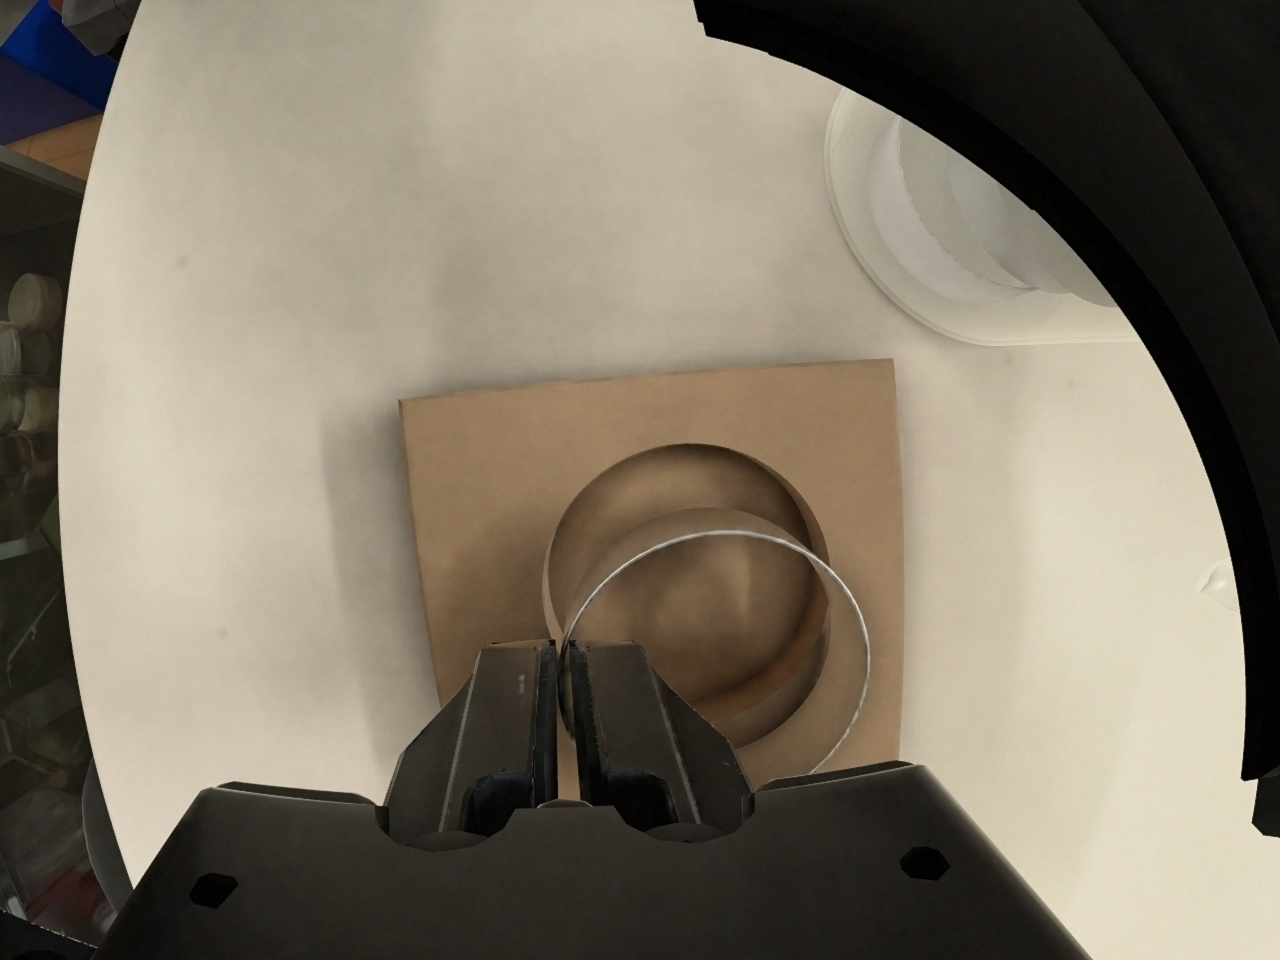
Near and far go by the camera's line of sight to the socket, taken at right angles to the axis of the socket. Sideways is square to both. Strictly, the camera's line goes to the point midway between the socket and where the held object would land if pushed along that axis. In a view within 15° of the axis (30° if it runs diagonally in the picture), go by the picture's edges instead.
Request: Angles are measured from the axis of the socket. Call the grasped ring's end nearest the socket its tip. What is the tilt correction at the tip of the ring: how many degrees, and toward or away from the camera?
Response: 3° away from the camera
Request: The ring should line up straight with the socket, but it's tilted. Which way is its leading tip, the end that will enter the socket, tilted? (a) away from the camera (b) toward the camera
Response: b
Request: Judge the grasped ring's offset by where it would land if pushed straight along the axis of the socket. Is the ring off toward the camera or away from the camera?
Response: away from the camera
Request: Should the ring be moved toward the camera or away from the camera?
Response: toward the camera
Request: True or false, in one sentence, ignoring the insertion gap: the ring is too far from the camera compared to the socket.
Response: True, it is too far from the camera.
